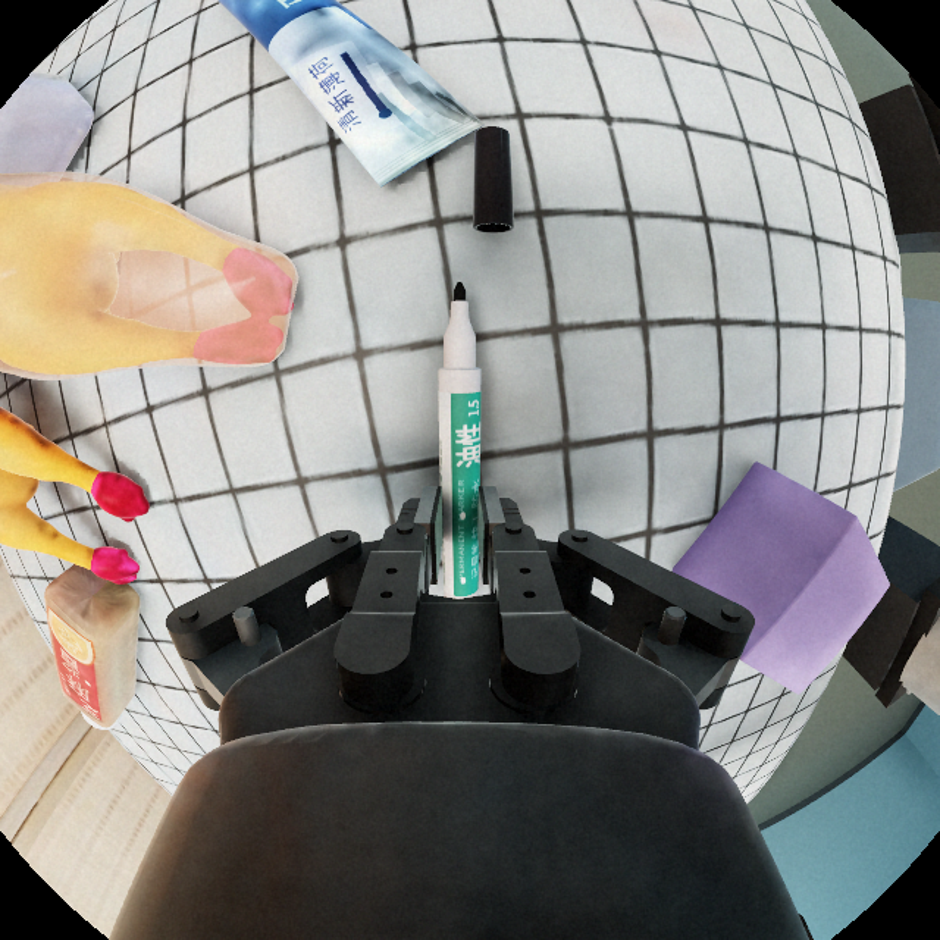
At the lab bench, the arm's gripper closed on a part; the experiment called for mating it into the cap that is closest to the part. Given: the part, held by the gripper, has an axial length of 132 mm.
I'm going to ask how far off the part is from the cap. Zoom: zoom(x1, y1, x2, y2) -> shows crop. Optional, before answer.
zoom(350, 190, 560, 400)
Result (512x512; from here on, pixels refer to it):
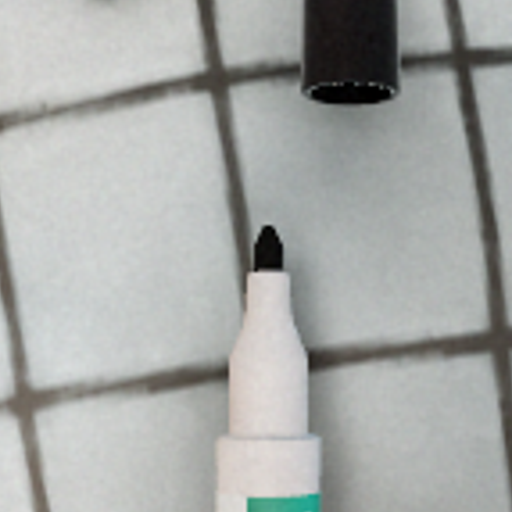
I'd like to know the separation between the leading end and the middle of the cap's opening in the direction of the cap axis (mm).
21.4 mm
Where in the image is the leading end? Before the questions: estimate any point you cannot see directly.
(268,226)
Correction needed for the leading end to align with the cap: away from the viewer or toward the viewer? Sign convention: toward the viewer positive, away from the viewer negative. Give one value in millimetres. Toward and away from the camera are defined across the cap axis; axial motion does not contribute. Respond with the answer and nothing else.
-3.1
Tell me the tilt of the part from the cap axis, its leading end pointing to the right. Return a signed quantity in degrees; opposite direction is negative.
0.3
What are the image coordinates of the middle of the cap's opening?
(350,94)
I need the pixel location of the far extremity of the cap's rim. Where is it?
(349,104)
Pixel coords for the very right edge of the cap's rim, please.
(391,95)
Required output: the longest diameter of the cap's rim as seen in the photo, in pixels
80 px
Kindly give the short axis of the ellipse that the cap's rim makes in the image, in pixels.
20 px
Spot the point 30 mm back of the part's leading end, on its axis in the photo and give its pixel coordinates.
(268,427)
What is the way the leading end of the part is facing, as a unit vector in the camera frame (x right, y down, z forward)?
[0.00, -0.96, -0.29]
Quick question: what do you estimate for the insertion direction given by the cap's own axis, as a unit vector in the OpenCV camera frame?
[0.00, -0.95, -0.31]
